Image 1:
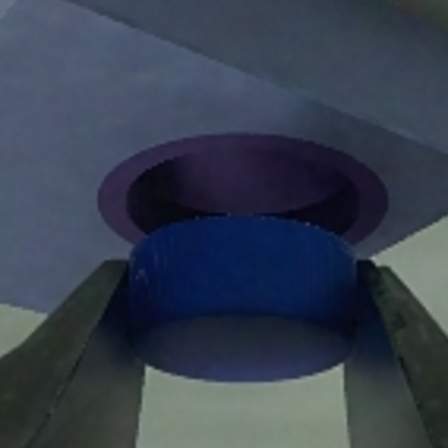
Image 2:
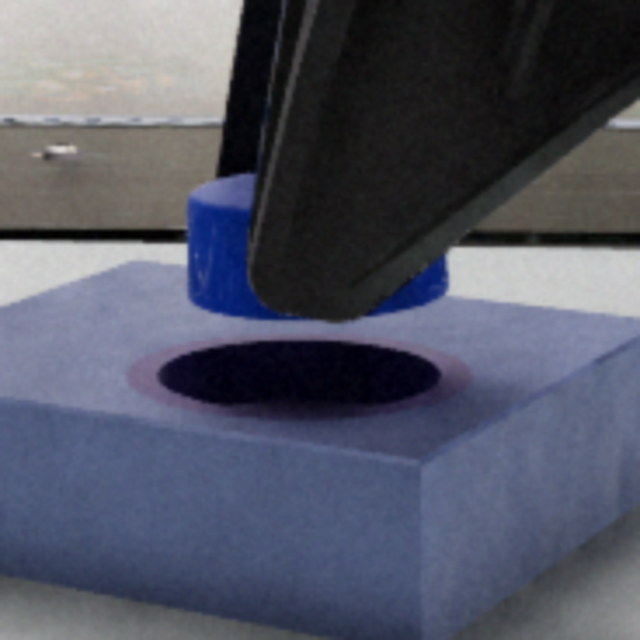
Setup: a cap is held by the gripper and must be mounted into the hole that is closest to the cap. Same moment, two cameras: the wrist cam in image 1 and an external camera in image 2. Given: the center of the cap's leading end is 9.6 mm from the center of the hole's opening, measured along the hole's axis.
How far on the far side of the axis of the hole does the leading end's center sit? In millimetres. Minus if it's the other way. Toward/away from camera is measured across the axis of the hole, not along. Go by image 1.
-2

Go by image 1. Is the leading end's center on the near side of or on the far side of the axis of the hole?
near side

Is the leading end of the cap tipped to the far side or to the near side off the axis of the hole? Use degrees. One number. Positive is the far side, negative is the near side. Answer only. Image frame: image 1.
-2

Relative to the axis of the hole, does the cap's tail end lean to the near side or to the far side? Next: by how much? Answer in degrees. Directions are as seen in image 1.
far side, 2 deg
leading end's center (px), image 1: (244, 263)
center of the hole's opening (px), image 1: (244, 208)
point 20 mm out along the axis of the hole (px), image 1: (242, 342)
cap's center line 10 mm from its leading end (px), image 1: (242, 334)
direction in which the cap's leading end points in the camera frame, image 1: [-0.01, -0.87, 0.49]
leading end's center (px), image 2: (318, 291)
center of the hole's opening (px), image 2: (298, 373)
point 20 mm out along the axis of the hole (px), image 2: (296, 203)
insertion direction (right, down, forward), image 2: [0.01, 1.00, 0.03]
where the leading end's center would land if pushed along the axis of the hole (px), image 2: (319, 373)
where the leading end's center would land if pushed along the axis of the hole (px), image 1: (245, 200)

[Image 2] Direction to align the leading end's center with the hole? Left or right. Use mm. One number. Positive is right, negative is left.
-2

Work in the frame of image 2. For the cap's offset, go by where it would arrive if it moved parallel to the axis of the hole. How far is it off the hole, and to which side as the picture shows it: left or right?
2 mm to the right
